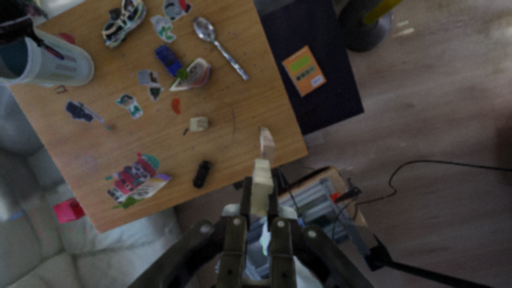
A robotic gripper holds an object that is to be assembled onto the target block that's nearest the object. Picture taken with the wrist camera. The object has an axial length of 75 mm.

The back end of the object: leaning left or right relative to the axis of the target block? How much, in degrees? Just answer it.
0.5° right

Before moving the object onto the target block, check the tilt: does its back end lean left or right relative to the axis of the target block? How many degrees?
0.5° right

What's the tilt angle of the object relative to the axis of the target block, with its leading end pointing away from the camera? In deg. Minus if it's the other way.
0.9

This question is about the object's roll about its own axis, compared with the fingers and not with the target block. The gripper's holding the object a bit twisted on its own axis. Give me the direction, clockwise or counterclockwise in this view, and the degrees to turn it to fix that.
Counterclockwise, 6.9°

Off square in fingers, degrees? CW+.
+6.9°

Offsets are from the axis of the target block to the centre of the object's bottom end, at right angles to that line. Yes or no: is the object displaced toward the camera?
No

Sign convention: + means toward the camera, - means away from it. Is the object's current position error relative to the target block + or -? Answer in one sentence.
The error is -.
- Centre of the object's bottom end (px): [260, 169]
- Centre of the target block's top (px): [268, 155]
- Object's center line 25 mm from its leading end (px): [260, 177]
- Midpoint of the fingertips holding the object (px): [260, 185]
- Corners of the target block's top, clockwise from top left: [263, 144], [275, 146], [273, 165], [261, 164]
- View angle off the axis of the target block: 14.4°
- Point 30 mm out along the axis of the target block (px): [269, 162]
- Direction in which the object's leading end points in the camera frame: [0.02, -0.17, 0.99]
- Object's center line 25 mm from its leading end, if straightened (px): [259, 177]
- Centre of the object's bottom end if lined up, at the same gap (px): [268, 160]
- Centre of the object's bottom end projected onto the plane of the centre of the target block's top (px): [260, 163]
